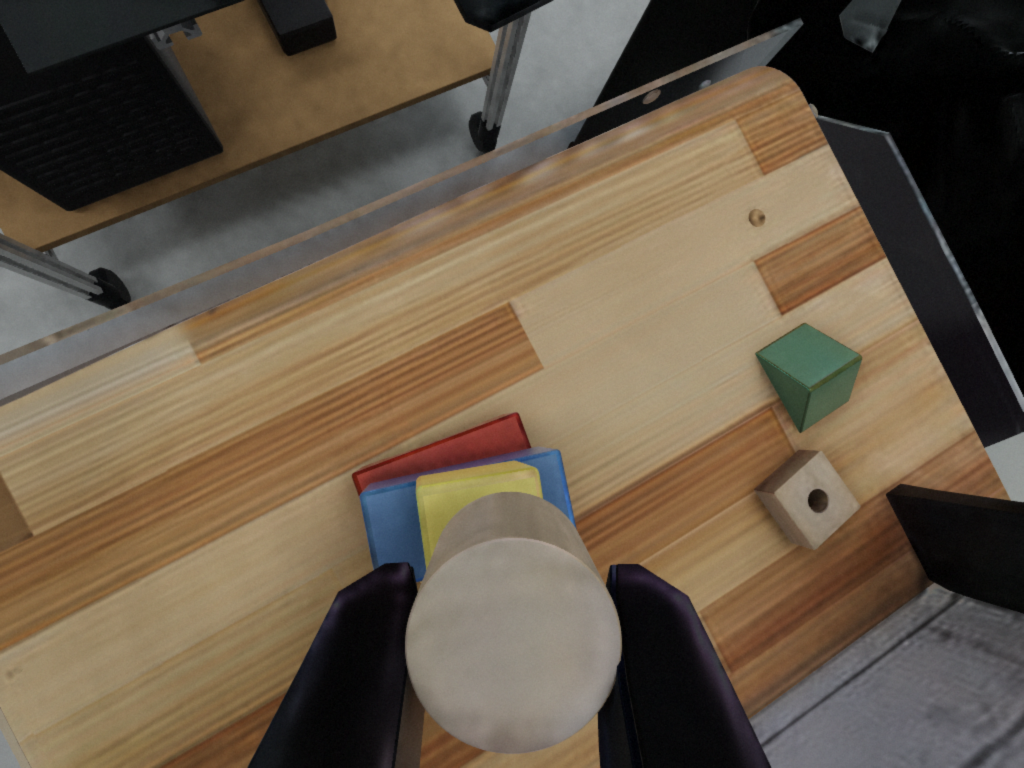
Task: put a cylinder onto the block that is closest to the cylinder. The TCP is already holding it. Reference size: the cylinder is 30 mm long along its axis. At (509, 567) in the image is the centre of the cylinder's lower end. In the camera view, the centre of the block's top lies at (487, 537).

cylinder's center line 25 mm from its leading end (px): (513, 629)
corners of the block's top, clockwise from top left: (414, 488), (539, 467), (557, 585), (431, 612)
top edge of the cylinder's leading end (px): (509, 490)
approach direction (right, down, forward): [-0.17, 0.08, 0.98]
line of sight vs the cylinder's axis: 19°
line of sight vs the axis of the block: 13°
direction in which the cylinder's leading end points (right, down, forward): [-0.02, -0.01, 1.00]
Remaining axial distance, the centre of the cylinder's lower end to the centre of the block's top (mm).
Hard to tell when looking along the axis: roughly 24 to 39 mm. A look from the side would settle it.
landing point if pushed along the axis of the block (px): (489, 536)
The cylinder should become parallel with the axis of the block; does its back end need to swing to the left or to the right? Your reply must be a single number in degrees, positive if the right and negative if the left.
8
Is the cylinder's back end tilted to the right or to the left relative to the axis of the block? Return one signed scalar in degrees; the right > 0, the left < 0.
-8
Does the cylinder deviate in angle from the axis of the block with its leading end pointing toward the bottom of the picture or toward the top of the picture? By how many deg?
up, 5°
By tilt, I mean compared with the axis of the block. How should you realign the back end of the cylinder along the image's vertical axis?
Tilt it up
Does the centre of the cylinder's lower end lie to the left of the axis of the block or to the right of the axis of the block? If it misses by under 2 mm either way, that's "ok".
ok
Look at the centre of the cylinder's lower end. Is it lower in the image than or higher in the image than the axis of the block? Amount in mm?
higher, 0.4 mm
